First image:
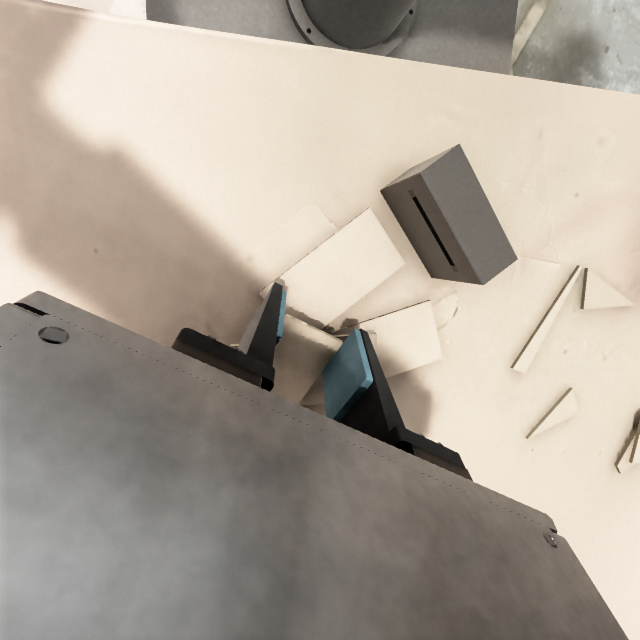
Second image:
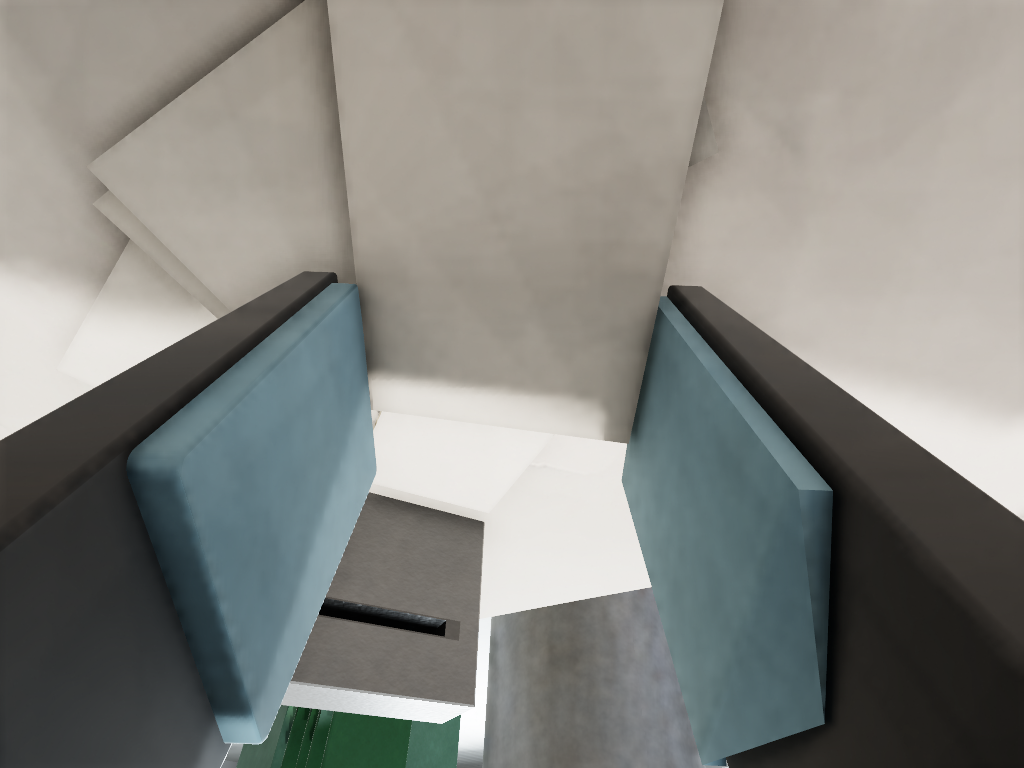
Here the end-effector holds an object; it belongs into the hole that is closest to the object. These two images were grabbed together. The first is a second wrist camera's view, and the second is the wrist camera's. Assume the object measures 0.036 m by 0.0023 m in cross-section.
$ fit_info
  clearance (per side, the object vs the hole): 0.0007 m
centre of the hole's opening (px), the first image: x=433, y=232
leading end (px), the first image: x=311, y=326
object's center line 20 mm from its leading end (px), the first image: x=289, y=359
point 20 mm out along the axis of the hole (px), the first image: x=399, y=257
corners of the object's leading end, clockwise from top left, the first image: x=277, y=309, x=342, y=340, x=343, y=342, x=278, y=311
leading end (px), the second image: x=497, y=421
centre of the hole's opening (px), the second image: x=368, y=614
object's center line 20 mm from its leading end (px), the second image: x=504, y=283
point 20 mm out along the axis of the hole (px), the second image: x=395, y=582
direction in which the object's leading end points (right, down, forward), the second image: [-0.06, 0.86, 0.51]
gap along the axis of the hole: 71.3 mm
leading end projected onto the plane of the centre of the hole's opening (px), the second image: x=361, y=597
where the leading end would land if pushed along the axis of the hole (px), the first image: x=432, y=236
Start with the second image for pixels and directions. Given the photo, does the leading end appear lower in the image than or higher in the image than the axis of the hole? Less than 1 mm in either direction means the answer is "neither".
higher
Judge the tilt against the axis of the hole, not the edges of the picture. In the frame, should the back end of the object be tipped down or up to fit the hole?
down
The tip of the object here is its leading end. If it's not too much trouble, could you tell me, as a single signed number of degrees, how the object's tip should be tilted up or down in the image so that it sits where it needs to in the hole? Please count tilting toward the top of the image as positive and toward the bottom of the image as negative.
+16°
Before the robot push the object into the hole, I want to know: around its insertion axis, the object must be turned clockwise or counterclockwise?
Counterclockwise
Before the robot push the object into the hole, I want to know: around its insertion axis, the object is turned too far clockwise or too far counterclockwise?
Too far clockwise
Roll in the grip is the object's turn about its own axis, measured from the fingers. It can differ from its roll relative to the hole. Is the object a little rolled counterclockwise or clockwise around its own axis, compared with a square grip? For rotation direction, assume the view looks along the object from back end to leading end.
clockwise
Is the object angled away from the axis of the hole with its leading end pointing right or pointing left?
right
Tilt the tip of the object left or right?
Left
